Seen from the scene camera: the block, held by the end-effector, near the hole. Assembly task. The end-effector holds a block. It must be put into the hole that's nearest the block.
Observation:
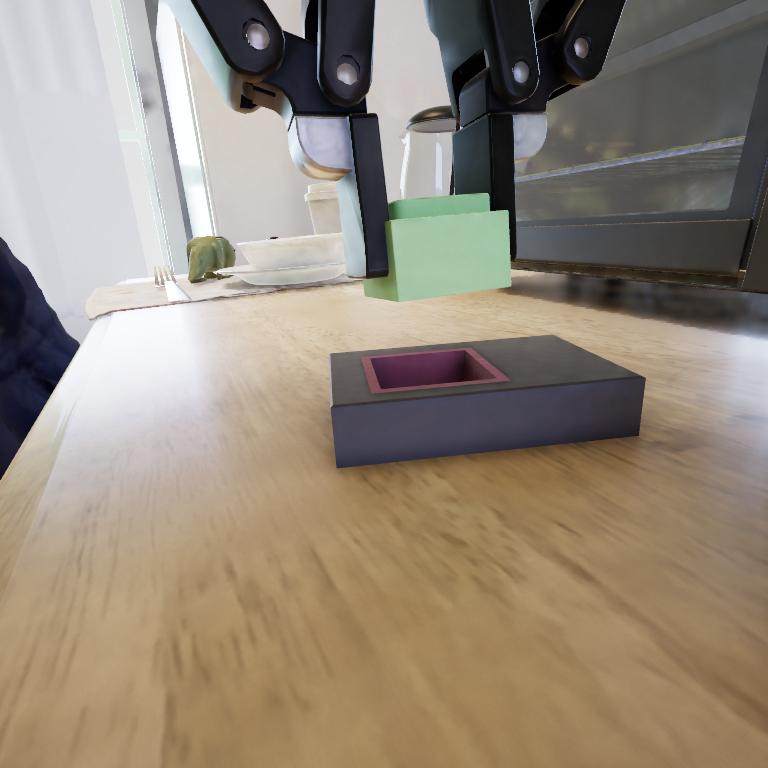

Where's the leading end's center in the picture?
(432,292)
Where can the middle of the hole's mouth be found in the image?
(427,367)
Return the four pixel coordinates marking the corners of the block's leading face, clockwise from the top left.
(364,296), (458,284), (512,287), (398,302)
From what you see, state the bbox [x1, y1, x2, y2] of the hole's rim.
[369, 350, 497, 389]
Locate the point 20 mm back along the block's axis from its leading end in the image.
(426,217)
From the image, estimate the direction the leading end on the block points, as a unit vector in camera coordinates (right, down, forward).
[0.10, 0.96, 0.26]
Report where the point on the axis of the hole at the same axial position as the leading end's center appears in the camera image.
(425,291)
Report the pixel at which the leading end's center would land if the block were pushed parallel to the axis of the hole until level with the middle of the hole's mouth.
(434,369)
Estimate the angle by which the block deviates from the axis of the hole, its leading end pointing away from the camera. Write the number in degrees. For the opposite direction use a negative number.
-3
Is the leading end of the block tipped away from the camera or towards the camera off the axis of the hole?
Towards
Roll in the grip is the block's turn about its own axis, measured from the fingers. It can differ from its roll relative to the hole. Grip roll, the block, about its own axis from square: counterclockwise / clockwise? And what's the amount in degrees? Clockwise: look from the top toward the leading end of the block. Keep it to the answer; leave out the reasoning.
Clockwise, 1 degree
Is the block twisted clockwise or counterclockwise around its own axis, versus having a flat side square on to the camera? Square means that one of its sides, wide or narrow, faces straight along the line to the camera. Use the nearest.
Counterclockwise
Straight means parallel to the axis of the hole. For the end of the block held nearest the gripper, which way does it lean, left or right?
left
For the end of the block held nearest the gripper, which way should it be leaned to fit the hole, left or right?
right
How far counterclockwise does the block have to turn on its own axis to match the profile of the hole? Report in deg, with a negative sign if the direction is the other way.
-11
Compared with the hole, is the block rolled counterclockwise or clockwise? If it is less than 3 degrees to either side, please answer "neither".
Counterclockwise
